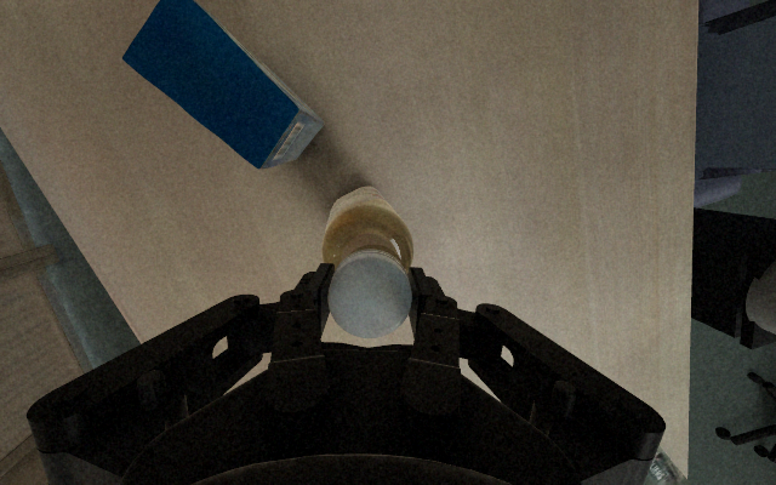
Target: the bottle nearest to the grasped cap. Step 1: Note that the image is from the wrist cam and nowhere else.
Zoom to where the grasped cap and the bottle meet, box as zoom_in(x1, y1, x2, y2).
zoom_in(310, 210, 450, 350)
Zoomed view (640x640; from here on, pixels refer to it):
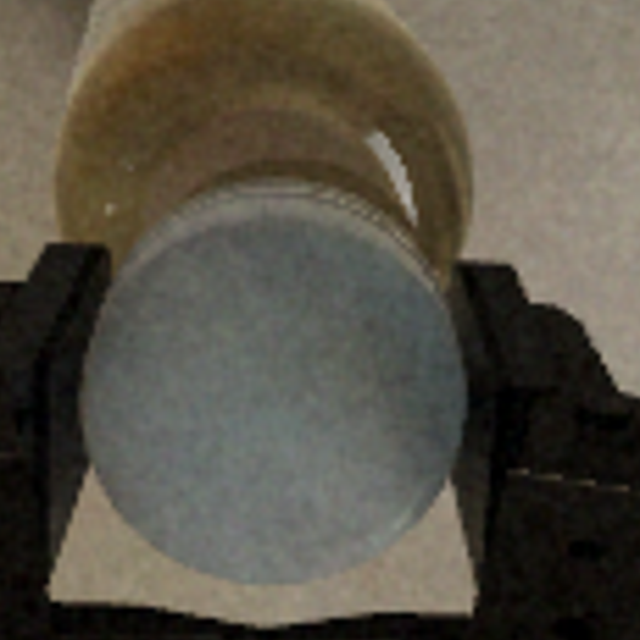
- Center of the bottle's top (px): [285, 299]
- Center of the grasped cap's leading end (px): [276, 351]
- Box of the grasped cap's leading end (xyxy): [96, 178, 452, 517]
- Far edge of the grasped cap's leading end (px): [300, 515]
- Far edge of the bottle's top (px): [305, 432]
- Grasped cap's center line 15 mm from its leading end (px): [274, 394]
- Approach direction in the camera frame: [-0.11, -0.27, 0.96]
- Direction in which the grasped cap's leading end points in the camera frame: [-0.05, -0.16, 0.99]
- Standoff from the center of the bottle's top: 4.9 mm
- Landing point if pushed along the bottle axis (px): [273, 334]
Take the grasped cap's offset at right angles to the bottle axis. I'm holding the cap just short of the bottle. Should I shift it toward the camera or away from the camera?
I should shift it toward the camera.
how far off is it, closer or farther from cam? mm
farther, 4.2 mm
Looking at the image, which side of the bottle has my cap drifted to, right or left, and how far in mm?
Left, 2.0 mm
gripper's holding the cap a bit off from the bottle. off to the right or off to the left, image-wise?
to the left
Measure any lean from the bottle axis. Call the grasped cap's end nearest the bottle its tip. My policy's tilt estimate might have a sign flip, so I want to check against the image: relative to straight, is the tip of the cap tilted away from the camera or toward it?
The tip is tilted away from the camera.
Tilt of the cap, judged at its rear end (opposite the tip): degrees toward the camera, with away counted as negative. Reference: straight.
7°
